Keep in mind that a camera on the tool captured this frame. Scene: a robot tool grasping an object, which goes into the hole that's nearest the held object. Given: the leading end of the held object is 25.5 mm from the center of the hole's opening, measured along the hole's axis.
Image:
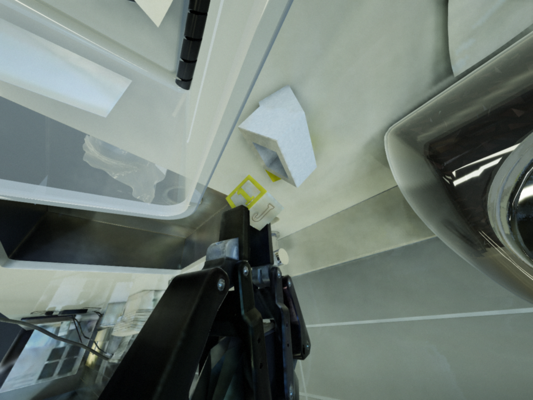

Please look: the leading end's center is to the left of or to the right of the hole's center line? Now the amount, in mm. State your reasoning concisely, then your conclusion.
Leading end at [266, 191], hole at [270, 160]
Gap along the axis ≈ 25.5 mm
Pushed straight in, it lands at [286, 170]
Its miss has a component of 18.3 px right
Scale that way ≈ 1.1 px/mm
Offset = 18.3 / 1.1 = 16.6 mm
So: Right, 16.6 mm
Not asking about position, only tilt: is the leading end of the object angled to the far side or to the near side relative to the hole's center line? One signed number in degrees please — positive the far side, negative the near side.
-9
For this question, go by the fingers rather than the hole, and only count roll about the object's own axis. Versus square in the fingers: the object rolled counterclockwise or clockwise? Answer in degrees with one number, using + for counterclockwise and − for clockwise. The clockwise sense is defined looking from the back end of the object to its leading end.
3
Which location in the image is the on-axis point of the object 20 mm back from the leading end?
[250, 208]
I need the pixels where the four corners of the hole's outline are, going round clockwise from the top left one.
[251, 141], [276, 151], [289, 179], [267, 167]
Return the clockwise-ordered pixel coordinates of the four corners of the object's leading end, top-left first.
[249, 174], [266, 190], [284, 208], [267, 191]
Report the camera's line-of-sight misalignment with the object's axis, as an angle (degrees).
89°
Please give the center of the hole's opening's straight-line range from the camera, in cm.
15.0 cm
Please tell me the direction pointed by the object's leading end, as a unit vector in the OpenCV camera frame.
[0.69, -0.72, -0.03]
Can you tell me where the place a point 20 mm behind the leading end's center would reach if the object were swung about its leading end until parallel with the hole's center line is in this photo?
[250, 208]
